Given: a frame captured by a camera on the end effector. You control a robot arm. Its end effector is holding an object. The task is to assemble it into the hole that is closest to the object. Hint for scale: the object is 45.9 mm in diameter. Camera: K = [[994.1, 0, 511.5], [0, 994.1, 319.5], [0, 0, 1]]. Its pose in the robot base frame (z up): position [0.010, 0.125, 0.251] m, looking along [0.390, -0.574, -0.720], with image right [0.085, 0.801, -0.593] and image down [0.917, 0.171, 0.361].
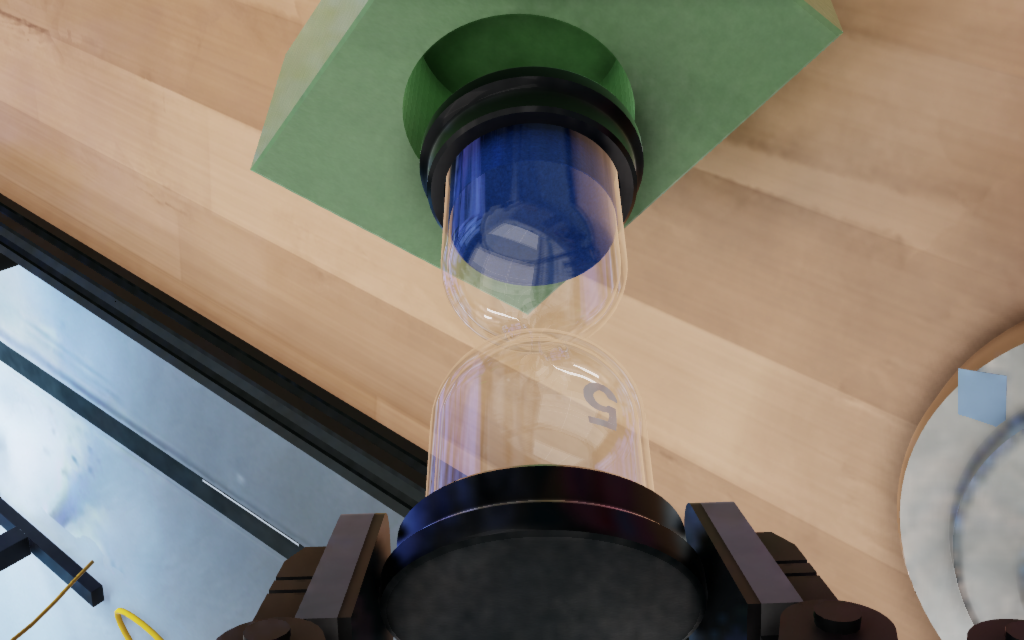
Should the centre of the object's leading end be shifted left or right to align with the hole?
left

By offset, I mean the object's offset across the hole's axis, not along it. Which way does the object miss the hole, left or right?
right

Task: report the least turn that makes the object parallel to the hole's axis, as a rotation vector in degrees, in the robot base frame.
[1, -1, 0]

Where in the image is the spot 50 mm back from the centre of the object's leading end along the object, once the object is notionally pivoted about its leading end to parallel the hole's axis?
(530, 337)

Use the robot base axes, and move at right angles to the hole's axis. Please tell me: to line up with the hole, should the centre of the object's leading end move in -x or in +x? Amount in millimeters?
-x, 6.1 mm

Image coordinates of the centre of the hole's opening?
(518, 118)

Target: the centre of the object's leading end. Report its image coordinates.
(531, 158)

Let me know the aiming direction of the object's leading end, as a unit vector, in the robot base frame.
[-0.41, -0.51, -0.75]

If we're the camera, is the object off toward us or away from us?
away from us

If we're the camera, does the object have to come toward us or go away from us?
toward us

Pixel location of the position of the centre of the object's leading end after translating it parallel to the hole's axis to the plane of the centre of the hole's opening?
(531, 143)

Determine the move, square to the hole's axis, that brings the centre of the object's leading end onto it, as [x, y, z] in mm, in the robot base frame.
[-6.1, -0.2, 3.4]

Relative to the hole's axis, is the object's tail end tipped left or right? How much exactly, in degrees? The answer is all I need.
right, 1.0°

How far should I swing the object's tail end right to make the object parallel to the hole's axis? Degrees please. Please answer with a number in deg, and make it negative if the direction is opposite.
-1.0

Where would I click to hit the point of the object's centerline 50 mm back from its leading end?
(535, 339)

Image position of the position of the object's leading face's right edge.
(641, 158)
